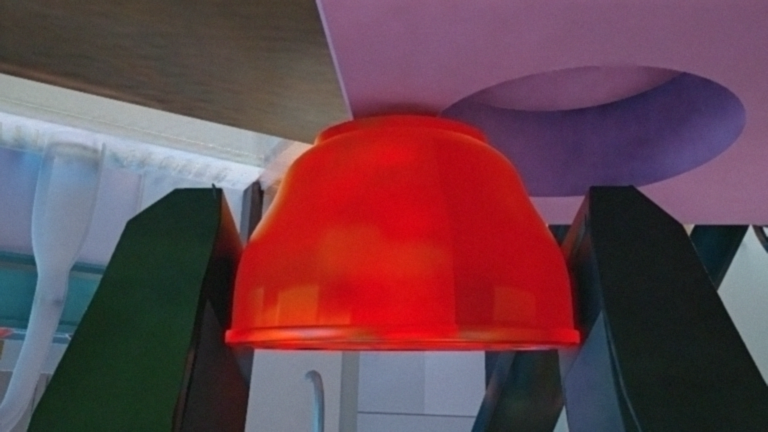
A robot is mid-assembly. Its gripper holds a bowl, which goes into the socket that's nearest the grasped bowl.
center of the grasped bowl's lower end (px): (400, 146)
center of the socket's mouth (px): (573, 145)
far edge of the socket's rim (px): (559, 197)
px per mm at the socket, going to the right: 7.0
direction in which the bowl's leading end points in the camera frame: [0.00, -0.98, 0.22]
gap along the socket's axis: 1.4 mm
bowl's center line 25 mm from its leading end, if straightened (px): (397, 319)
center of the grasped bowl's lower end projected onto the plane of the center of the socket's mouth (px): (400, 137)
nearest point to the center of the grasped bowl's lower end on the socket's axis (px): (574, 154)

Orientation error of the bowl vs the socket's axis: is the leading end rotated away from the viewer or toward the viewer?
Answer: toward

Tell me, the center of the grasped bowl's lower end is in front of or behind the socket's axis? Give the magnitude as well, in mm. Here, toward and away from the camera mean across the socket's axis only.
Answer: in front, 5.3 mm

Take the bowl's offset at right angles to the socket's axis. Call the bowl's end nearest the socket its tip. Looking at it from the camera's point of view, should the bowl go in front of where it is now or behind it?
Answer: behind
